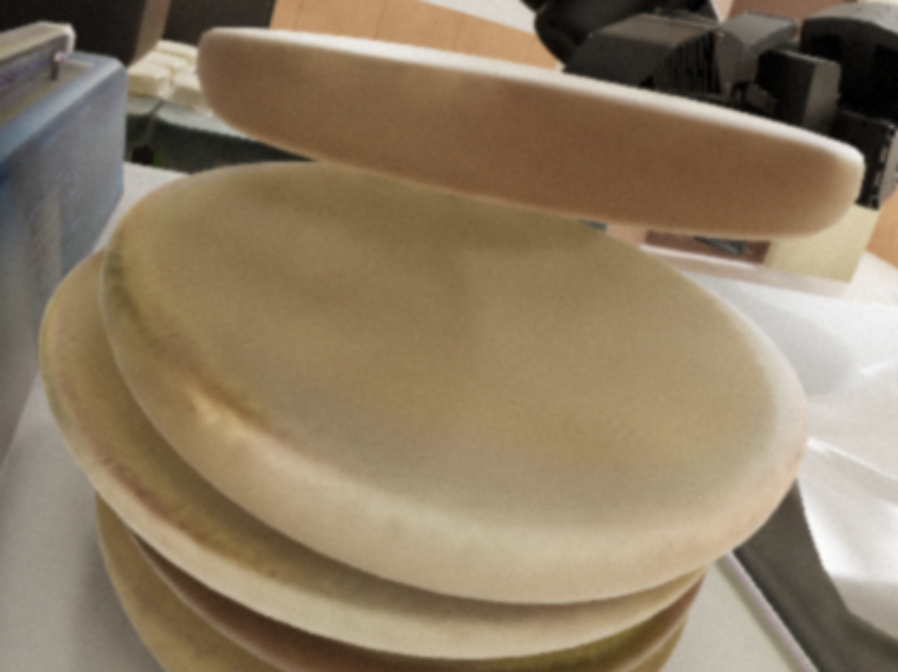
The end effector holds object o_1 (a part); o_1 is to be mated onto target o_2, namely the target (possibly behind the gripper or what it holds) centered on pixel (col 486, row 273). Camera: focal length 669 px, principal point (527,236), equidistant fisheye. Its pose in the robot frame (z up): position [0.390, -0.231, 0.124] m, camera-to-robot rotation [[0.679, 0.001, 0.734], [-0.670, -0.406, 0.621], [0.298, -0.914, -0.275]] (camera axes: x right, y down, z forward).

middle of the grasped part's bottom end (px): (514,139)
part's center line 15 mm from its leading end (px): (526,77)
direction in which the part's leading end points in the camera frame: [-0.18, 0.95, 0.26]
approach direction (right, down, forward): [-0.30, 0.91, 0.28]
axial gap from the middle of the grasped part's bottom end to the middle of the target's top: 24.6 mm
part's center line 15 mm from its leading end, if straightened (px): (533,79)
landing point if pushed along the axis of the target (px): (485,234)
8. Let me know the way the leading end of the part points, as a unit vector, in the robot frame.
[0.07, -0.10, -0.99]
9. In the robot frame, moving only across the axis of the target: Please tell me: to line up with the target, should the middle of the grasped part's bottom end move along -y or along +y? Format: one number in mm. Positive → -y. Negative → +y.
19.8
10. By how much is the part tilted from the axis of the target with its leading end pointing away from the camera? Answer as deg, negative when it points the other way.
-1
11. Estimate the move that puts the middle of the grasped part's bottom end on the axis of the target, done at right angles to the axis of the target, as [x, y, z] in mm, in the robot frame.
[-16.9, -19.8, 0.0]
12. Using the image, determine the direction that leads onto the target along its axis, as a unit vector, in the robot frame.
[0.00, 0.00, -1.00]
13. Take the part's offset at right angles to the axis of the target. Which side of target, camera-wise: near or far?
Far.
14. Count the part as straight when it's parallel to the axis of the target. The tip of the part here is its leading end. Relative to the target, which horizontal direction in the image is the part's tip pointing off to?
Right
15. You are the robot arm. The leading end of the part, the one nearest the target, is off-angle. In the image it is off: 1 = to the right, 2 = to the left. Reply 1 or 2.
1
